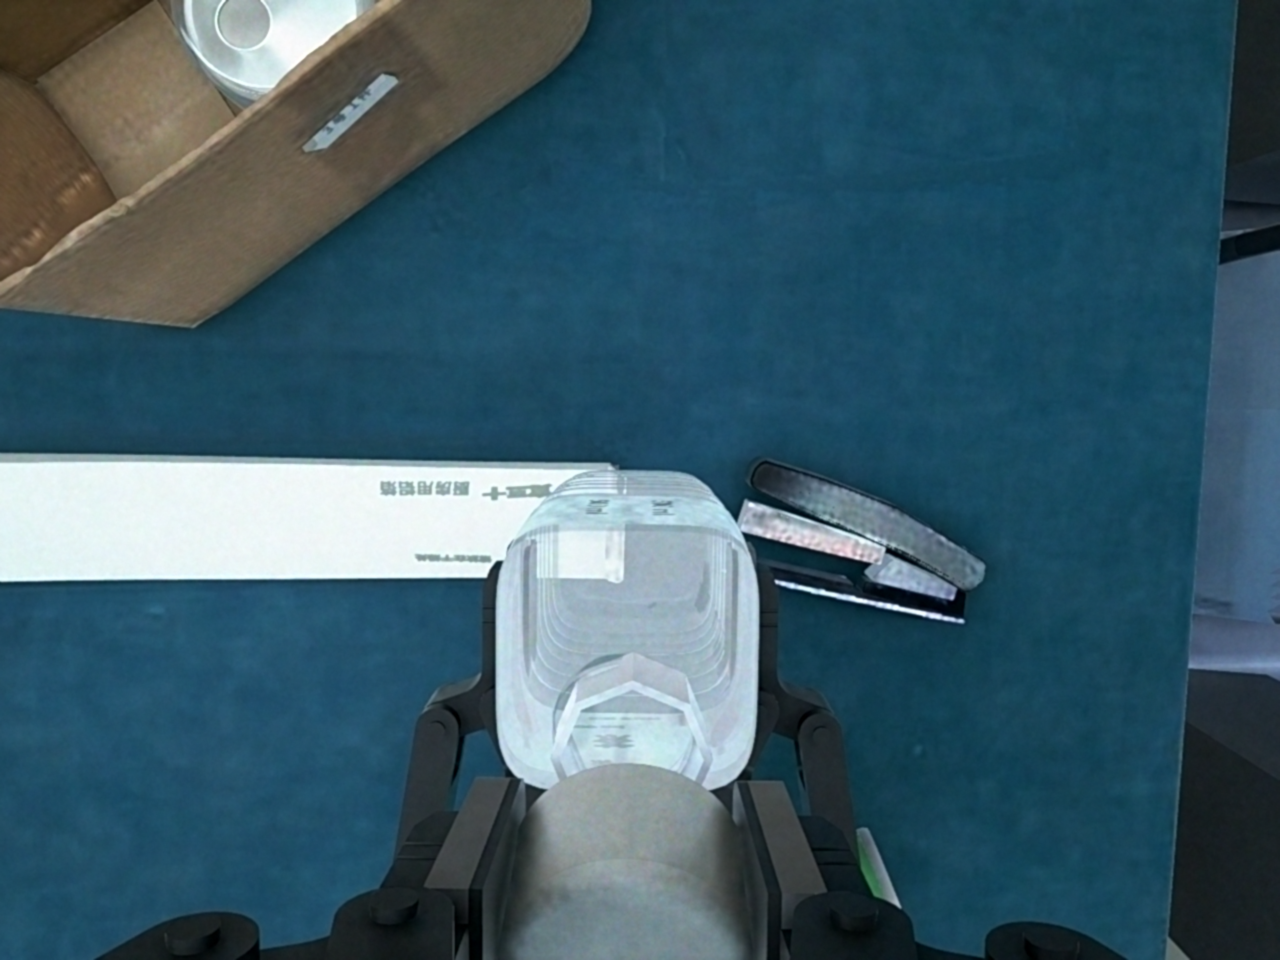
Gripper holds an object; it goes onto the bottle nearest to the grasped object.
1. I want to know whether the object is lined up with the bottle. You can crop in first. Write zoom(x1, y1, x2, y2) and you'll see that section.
zoom(400, 550, 810, 960)
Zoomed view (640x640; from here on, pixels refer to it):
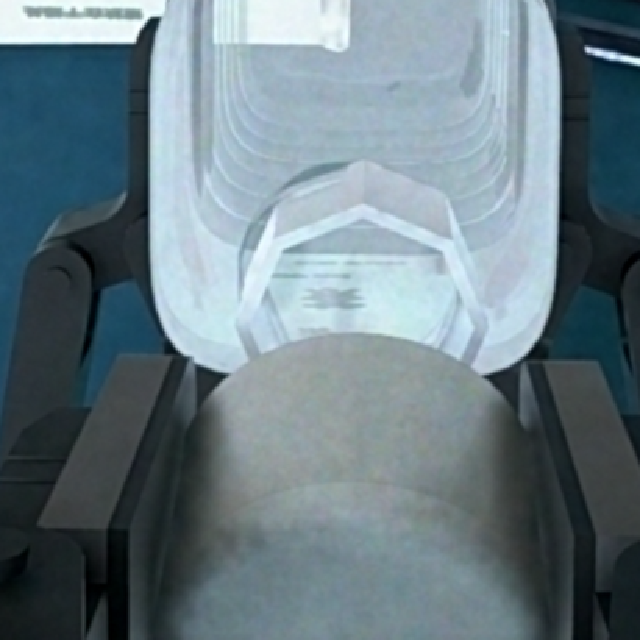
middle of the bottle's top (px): [361, 328]
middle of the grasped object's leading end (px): [356, 485]
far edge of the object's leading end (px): [353, 628]
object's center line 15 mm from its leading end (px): [353, 610]
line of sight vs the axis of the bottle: 21 deg
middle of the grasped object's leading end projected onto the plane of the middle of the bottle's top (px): [359, 374]

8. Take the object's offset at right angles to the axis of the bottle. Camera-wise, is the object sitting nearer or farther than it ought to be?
farther

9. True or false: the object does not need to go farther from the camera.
True

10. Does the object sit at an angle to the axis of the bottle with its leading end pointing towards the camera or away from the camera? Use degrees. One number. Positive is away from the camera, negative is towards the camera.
-13

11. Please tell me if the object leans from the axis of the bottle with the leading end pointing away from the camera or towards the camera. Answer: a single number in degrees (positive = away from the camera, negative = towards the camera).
-13
